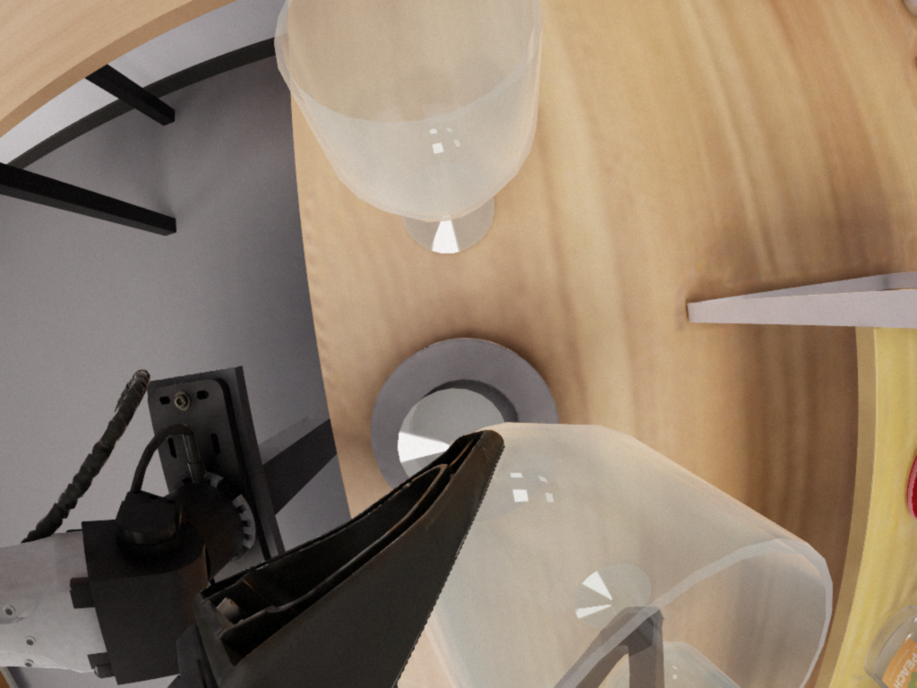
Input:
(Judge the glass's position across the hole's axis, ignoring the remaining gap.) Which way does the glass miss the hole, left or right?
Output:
left
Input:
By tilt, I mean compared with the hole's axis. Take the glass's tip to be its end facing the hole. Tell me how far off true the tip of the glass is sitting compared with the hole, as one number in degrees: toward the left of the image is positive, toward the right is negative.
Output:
13°
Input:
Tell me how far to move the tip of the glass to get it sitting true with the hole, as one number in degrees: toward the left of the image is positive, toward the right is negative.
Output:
-13°
